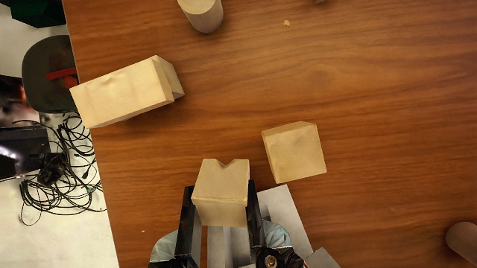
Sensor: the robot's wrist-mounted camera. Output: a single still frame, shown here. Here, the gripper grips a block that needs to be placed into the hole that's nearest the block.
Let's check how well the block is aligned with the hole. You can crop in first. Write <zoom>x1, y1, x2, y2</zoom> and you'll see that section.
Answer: <zoom>170, 130, 300, 260</zoom>
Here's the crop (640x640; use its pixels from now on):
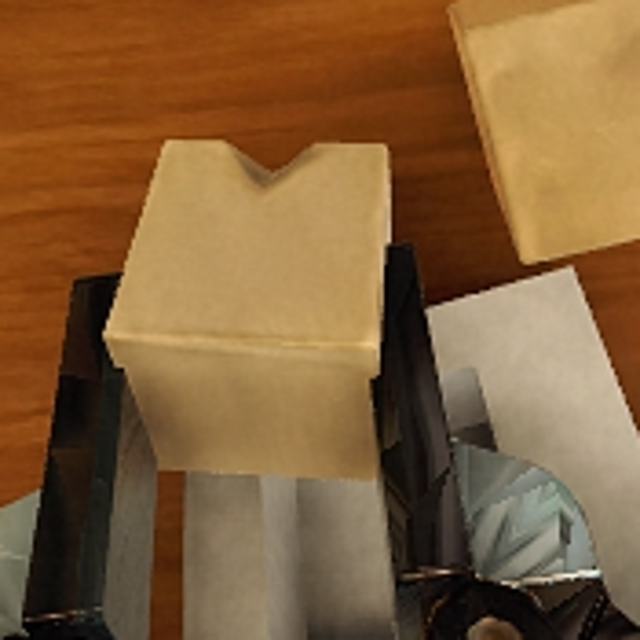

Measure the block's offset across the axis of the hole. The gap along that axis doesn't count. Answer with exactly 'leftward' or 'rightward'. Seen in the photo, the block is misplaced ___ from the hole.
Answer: leftward

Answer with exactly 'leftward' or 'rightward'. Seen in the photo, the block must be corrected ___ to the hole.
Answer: rightward

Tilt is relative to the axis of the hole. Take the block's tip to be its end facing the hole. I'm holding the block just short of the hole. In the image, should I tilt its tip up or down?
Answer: Up

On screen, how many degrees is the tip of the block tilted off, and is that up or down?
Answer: 2°, down

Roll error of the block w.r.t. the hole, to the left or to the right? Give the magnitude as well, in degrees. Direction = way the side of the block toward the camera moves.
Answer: left, 12°

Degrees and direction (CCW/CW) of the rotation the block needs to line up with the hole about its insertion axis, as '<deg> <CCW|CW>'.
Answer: 12 CCW

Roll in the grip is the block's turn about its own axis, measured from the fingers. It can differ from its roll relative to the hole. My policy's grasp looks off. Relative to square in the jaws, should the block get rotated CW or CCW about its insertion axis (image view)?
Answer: CCW

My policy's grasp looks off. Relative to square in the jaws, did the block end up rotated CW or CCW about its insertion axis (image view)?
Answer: CW

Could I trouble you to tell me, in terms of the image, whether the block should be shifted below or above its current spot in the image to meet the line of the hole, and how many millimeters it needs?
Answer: Below, 11 mm

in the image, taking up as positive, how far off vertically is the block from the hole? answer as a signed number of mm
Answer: +11 mm

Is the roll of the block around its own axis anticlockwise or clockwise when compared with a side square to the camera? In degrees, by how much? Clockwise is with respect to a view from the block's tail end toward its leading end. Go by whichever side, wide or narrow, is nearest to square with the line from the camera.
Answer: clockwise, 16°
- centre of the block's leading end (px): (281, 369)
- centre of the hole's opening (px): (383, 513)
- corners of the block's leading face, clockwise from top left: (197, 275), (393, 282), (385, 484), (151, 471)
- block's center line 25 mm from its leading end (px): (261, 253)
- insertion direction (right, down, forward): [0.29, 0.74, 0.61]
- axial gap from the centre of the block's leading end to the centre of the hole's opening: 21 mm
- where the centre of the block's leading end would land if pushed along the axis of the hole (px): (327, 439)
